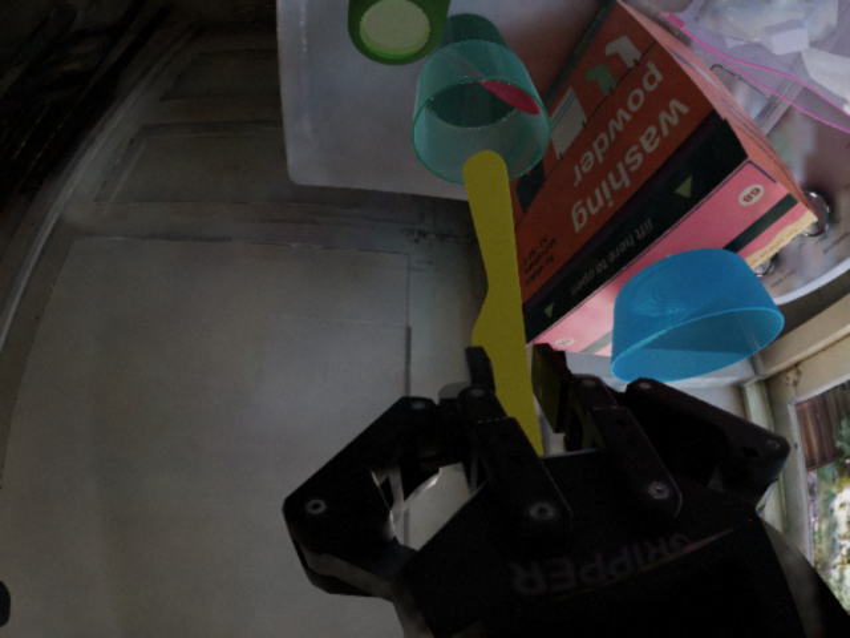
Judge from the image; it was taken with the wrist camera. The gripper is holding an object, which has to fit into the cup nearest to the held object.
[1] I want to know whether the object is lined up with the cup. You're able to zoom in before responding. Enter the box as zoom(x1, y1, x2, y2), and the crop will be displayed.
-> zoom(390, 10, 640, 260)
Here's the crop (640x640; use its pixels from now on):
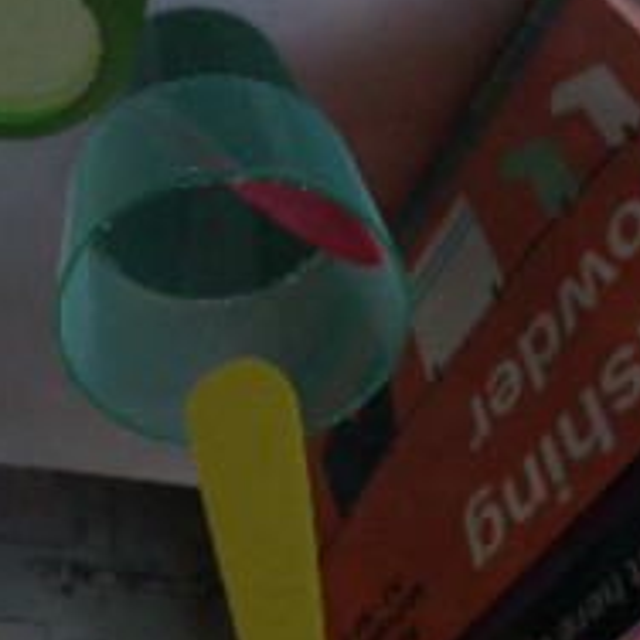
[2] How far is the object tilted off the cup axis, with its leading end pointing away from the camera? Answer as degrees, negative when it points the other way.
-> -4
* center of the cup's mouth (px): [234, 324]
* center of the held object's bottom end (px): [240, 360]
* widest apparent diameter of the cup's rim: 344 px
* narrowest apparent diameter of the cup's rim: 266 px
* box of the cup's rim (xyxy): [61, 177, 403, 445]
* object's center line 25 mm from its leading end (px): [252, 437]
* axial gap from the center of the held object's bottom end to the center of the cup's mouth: 14.3 mm
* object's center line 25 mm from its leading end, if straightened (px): [251, 432]
